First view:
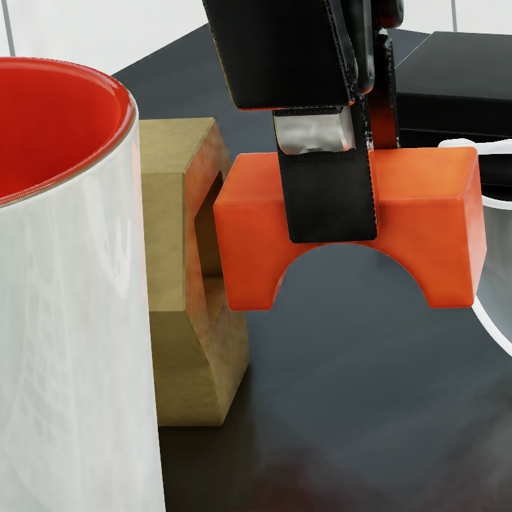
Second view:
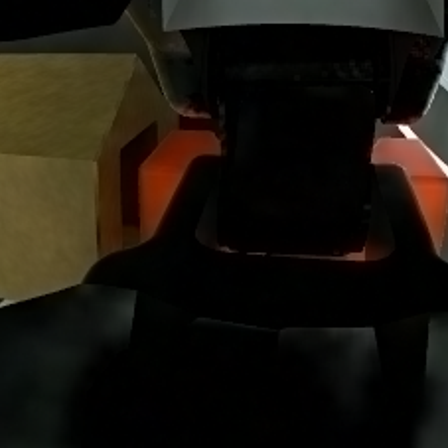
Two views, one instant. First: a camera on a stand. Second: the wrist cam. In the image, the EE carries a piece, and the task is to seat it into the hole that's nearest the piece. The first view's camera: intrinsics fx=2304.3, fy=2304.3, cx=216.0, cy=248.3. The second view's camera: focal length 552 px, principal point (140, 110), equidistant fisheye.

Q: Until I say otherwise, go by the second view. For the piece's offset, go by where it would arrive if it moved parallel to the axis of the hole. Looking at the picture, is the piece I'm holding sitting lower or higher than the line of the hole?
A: lower
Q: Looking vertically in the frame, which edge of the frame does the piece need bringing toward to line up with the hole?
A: The top edge
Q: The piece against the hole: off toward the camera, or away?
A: toward the camera
